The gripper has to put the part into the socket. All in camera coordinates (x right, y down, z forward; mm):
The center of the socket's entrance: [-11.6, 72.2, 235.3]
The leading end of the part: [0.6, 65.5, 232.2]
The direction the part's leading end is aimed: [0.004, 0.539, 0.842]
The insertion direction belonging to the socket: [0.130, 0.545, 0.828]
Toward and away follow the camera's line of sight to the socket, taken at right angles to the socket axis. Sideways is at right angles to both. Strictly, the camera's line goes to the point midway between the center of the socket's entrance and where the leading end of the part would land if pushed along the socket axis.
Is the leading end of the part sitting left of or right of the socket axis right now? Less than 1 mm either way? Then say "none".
Right

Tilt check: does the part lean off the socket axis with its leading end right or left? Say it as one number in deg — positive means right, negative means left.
-6

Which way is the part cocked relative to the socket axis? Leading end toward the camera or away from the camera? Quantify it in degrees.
4° away
